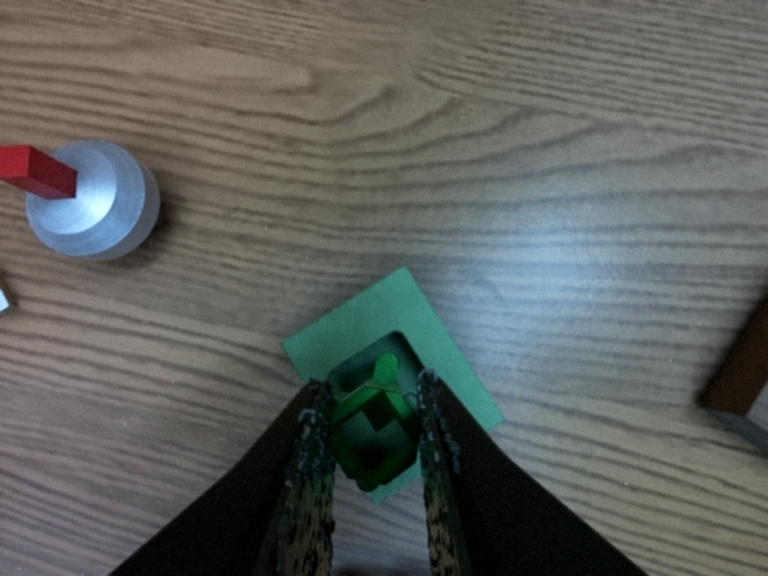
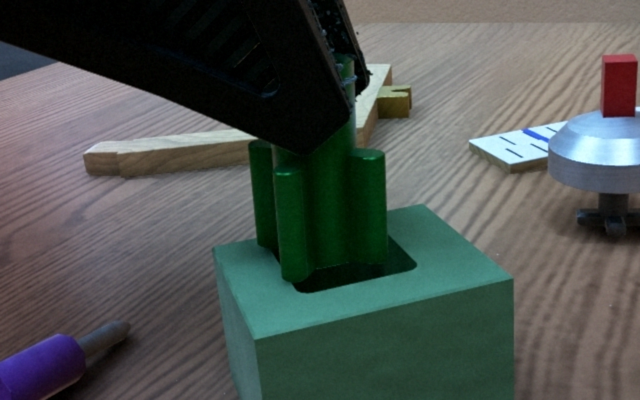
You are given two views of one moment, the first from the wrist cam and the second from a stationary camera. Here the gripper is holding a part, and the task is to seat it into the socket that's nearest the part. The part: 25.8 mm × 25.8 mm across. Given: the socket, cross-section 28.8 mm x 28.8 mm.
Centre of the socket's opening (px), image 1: (385,389)
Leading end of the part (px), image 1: (380,407)
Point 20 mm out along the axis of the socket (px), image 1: (383,398)
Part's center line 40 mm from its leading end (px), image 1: (375,429)
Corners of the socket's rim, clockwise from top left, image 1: (322,375), (399,326), (449,405), (370,456)
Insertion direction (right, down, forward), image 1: [0.02, 0.14, 0.99]
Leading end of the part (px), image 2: (320,250)
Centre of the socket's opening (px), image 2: (341,256)
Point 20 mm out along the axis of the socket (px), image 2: (334,177)
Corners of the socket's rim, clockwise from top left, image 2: (267,245), (376,222), (422,268), (299,296)
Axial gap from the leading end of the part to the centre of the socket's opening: 1 mm
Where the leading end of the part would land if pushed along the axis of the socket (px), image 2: (321,253)
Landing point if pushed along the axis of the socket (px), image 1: (380,407)
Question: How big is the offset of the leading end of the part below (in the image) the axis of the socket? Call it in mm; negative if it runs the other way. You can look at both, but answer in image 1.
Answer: 5
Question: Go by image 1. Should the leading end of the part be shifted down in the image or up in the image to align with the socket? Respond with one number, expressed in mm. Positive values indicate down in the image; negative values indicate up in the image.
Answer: -5
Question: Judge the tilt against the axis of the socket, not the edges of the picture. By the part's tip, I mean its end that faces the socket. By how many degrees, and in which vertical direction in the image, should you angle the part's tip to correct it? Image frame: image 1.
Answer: 2° up
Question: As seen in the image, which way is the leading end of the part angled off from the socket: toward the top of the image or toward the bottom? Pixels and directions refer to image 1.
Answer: bottom
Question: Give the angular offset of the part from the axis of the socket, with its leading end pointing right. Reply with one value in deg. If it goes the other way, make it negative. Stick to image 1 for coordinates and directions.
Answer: 0
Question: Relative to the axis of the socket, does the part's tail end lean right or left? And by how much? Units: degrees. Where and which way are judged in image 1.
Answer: 0°
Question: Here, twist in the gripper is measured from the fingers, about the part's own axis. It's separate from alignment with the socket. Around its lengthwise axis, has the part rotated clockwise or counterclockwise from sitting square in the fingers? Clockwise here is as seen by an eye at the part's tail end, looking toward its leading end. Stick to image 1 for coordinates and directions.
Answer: Counterclockwise
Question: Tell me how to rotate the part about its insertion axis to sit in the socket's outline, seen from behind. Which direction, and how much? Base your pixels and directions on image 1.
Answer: Clockwise, 3 degrees
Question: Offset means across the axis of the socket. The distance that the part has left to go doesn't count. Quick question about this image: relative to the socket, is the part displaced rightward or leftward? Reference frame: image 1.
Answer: It's displaced leftward.
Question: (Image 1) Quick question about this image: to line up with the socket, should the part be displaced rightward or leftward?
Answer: It should be displaced rightward.
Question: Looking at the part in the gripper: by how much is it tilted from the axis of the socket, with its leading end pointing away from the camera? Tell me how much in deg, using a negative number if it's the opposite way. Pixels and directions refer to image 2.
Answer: 1
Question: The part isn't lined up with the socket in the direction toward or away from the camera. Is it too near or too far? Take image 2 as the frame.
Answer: Too far
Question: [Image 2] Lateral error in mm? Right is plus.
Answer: -5 mm
